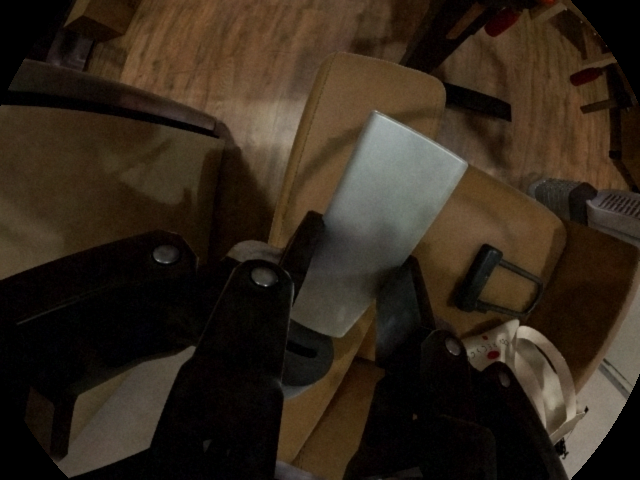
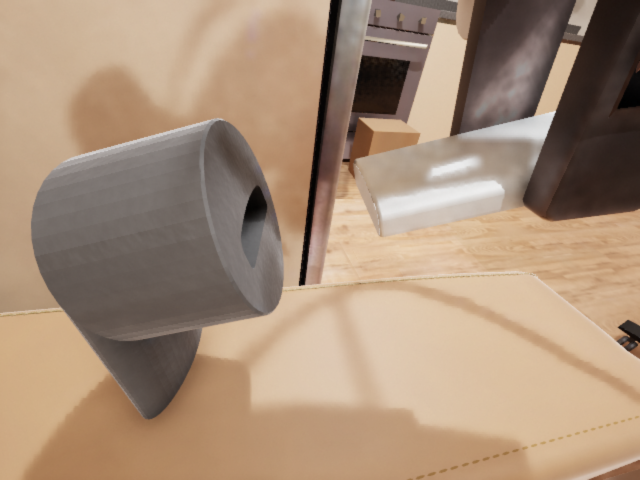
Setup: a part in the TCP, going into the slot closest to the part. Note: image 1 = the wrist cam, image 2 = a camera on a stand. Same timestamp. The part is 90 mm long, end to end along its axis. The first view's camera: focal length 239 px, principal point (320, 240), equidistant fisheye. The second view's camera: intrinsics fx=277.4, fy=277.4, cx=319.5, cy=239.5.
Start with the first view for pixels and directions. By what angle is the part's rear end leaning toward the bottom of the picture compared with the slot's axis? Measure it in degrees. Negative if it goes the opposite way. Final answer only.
-1

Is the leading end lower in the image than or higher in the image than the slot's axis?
Lower

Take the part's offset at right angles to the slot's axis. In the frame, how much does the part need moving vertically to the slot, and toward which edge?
2 mm, toward the top edge

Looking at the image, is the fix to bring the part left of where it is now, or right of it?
The fix is to bring it left.

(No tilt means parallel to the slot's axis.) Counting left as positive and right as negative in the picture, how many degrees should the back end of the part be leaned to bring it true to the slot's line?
-2°

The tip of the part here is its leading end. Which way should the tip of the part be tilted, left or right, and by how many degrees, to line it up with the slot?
Left, 2 degrees
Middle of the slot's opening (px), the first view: (292, 343)
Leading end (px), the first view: (313, 321)
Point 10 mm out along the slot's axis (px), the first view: (297, 335)
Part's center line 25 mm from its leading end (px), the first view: (333, 289)
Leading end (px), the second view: (363, 190)
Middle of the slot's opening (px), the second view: (255, 218)
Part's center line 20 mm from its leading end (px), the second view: (440, 172)
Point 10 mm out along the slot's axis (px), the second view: (289, 210)
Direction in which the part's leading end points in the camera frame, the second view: [-0.97, 0.22, 0.06]
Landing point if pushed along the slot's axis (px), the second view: (251, 216)
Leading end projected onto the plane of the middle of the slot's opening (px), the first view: (294, 347)

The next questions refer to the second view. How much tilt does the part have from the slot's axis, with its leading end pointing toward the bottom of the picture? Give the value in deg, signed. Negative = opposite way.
0
